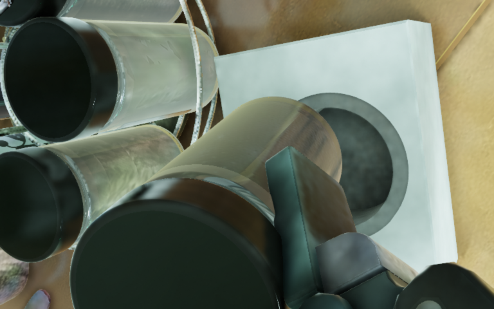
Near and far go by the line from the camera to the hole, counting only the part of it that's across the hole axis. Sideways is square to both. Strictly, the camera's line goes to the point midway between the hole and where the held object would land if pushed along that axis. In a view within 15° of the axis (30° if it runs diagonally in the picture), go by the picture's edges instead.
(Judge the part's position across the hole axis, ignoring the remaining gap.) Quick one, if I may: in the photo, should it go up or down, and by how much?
Down, 12.4 mm
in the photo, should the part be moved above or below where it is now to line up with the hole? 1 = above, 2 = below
2
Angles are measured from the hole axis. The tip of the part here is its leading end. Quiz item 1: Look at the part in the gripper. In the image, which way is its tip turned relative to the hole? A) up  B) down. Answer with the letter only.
A
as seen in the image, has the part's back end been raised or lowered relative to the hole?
it's been lowered.
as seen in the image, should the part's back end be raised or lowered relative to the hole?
it should be raised.
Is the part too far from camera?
Yes
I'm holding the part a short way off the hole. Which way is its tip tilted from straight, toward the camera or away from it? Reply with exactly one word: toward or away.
away
